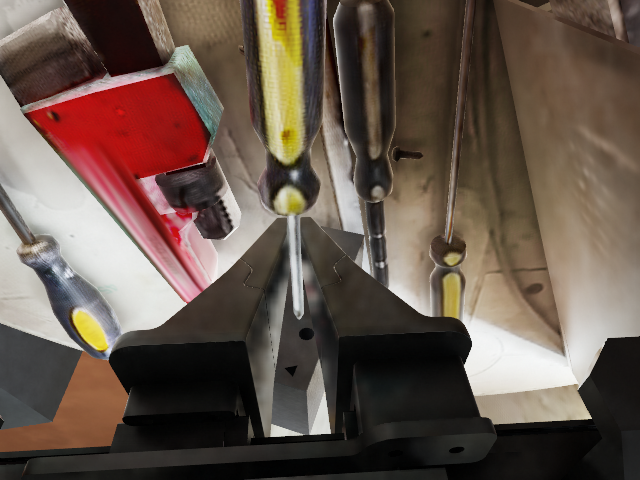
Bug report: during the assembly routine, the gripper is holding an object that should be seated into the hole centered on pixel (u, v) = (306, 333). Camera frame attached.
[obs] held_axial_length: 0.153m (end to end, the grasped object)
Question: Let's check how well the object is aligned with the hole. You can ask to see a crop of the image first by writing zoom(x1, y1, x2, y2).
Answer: zoom(250, 280, 350, 380)
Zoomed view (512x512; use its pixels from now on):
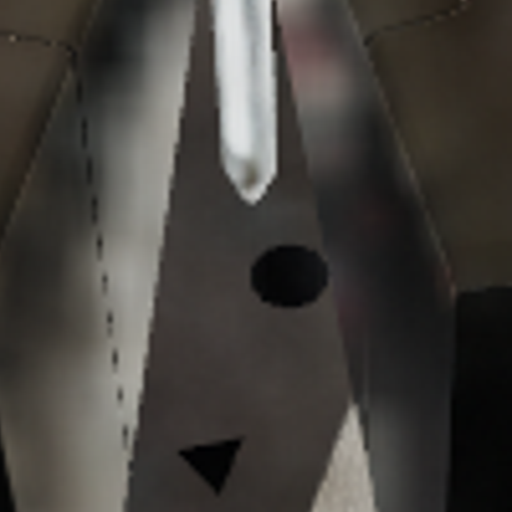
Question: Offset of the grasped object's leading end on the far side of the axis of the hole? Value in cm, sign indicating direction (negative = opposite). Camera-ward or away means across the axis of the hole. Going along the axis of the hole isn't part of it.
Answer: 0.8
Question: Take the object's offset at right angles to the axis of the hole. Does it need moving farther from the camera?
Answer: No.
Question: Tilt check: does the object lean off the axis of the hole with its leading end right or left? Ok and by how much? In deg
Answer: Left, 1°
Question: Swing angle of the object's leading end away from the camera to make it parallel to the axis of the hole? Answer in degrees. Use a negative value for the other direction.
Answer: -1
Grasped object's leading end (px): [251, 194]
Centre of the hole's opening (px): [289, 275]
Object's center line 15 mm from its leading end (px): [248, 80]
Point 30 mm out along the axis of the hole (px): [277, 33]
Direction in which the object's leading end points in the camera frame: [-0.02, 0.73, 0.69]
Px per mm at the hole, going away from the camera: 10.2
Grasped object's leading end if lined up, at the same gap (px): [289, 275]
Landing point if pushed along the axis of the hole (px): [251, 195]
